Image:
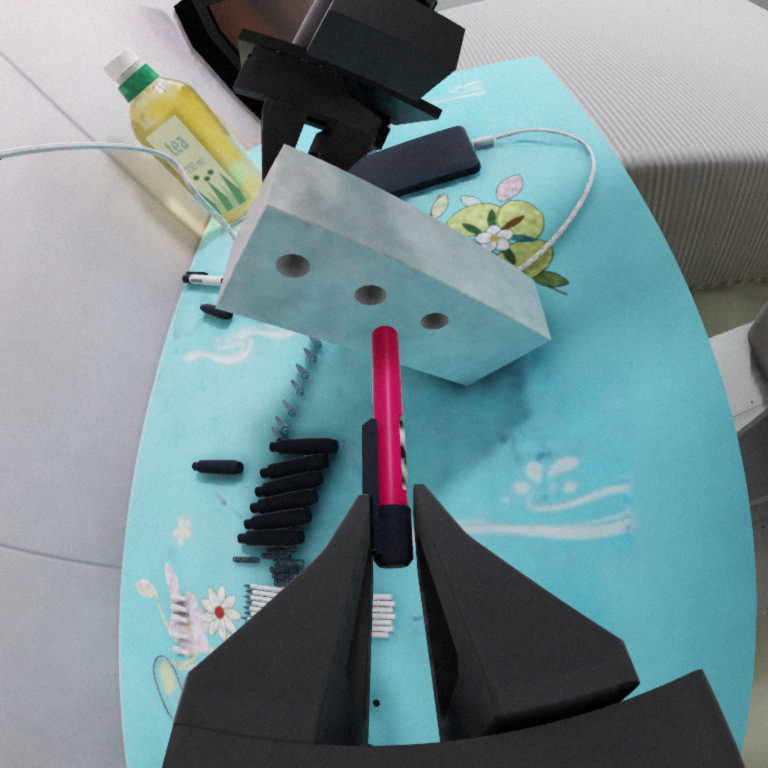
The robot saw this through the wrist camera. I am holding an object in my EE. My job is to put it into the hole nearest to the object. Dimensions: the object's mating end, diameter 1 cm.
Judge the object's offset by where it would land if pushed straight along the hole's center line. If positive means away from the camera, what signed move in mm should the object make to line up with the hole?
-2 mm
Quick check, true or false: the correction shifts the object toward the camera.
True
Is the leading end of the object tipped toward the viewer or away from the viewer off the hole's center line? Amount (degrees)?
Away, 8°
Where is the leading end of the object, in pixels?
(384, 333)
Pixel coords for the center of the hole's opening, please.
(370, 295)
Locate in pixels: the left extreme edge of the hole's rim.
(354, 295)
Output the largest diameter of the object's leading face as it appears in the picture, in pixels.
26 px
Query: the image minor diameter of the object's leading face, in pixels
17 px
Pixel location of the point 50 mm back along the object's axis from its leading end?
(389, 456)
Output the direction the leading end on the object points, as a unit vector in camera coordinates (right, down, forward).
[-0.03, -0.83, 0.56]
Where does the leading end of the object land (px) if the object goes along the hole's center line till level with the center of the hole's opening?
(383, 297)
